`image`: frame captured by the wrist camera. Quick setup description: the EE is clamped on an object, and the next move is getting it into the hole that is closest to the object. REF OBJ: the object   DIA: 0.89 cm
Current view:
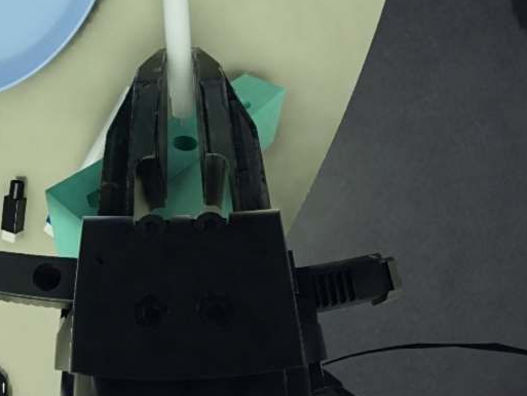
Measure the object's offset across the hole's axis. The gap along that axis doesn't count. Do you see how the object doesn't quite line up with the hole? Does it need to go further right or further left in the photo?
It needs to go further right.
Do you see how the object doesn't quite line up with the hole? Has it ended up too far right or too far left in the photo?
It's ended up too far left.
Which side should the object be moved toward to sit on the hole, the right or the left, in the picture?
right
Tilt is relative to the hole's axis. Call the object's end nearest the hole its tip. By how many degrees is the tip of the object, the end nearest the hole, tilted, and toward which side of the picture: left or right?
8° to the right
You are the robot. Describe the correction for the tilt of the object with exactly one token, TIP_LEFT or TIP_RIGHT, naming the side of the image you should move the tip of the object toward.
TIP_LEFT
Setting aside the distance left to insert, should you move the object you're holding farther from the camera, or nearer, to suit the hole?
Nearer
